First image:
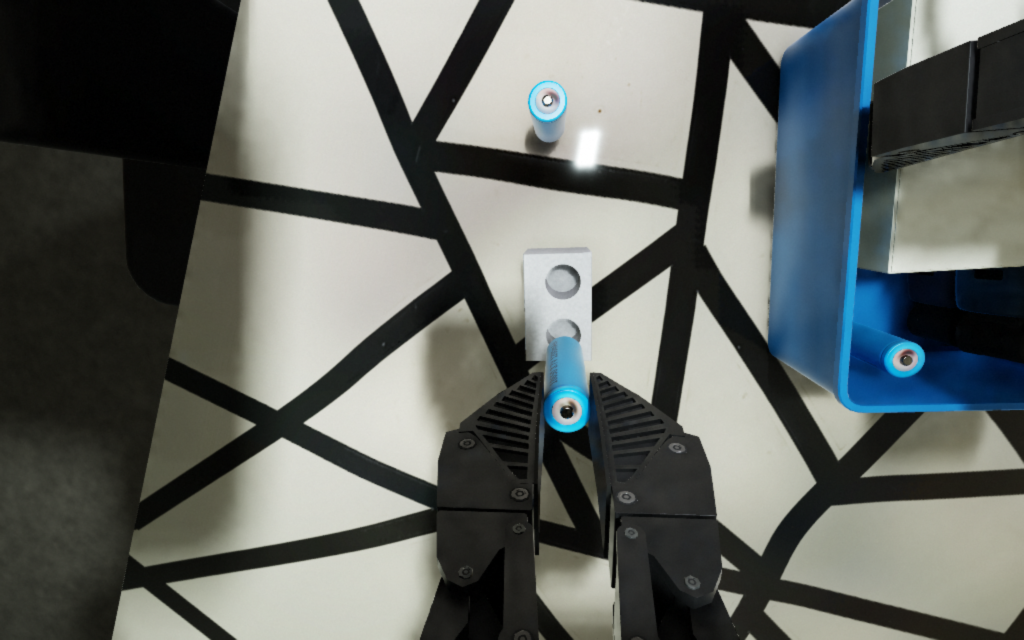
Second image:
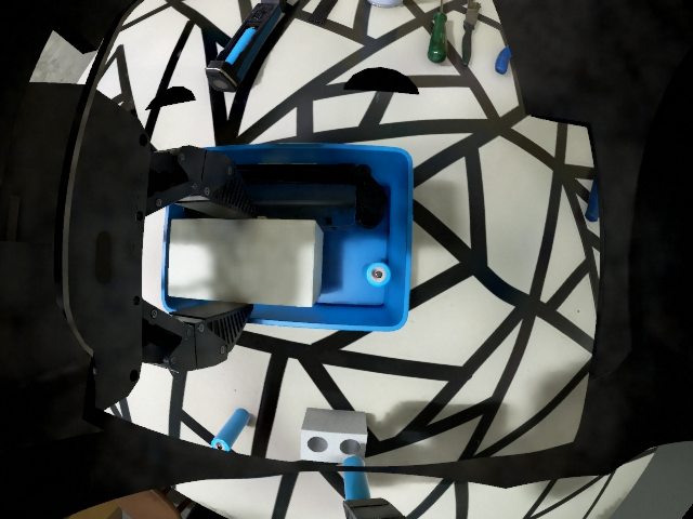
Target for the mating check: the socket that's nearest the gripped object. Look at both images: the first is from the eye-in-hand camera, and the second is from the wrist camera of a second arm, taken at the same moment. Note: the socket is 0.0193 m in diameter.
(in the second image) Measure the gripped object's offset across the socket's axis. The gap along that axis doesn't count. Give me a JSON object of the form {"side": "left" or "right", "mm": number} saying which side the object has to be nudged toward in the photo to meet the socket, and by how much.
{"side": "left", "mm": 3}
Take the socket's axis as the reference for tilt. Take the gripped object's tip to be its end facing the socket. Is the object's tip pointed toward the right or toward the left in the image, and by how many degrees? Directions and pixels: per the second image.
Toward the left, 3°
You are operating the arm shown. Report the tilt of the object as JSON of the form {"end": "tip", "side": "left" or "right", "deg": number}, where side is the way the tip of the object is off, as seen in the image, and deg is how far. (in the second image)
{"end": "tip", "side": "left", "deg": 3}
